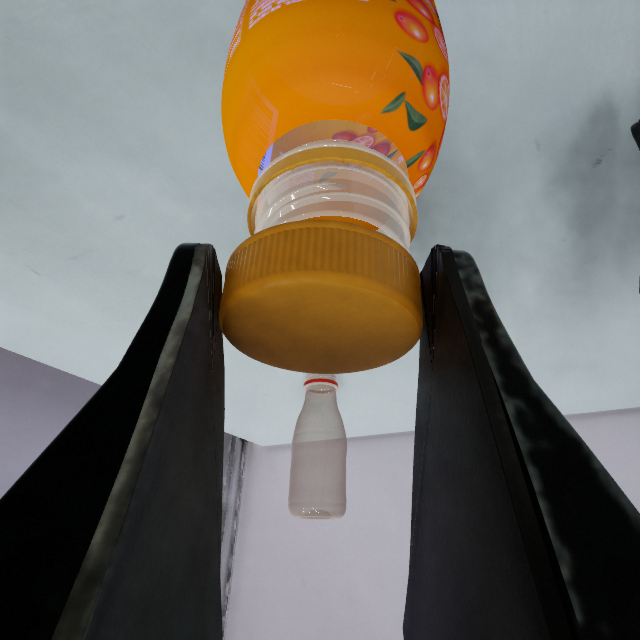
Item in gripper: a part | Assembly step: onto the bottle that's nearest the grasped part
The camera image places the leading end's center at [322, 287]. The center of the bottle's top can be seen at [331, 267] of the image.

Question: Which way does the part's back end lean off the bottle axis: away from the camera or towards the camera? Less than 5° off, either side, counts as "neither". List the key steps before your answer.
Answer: If it were straight, the part would be seen about 55° from end-on
It's seen about 55° from end-on
Its back end leans 55 - 55 = 0°
So: neither
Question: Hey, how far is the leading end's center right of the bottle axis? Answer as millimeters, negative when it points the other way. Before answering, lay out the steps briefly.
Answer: Leading end at [322, 287], bottle at [331, 267]
Gap along the axis ≈ 7.1 mm
Pushed straight on, it lands at [323, 260]
Its miss has a component of 8.3 px left
Scale that way ≈ 4.53 px/mm
Offset = 8.3 / 4.53 = 1.8 mm
So: -1.8
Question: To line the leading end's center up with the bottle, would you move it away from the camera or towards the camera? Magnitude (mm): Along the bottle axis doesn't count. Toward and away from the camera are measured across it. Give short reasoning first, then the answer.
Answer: Leading end at [322, 287], bottle at [331, 267]
Gap along the axis ≈ 7.1 mm
Pushed straight on, it lands at [323, 260]
Its miss has a component of 6.3 px towards the camera
Scale that way ≈ 2.87 px/mm
Offset = 6.3 / 2.87 = 2.2 mm
So: away, 2.2 mm
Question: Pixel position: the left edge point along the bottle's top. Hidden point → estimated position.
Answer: [255, 266]
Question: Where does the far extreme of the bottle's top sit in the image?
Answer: [329, 308]
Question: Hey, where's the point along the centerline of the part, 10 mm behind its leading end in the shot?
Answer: [320, 329]
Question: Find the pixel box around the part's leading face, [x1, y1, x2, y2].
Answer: [226, 219, 419, 332]
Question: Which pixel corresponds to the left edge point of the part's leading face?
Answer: [228, 284]
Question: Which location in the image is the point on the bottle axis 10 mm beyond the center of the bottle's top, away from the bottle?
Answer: [330, 305]
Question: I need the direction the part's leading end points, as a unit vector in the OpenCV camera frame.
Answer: [0.04, -0.87, 0.50]
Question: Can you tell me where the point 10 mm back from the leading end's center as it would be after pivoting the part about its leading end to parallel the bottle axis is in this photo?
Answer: [321, 329]
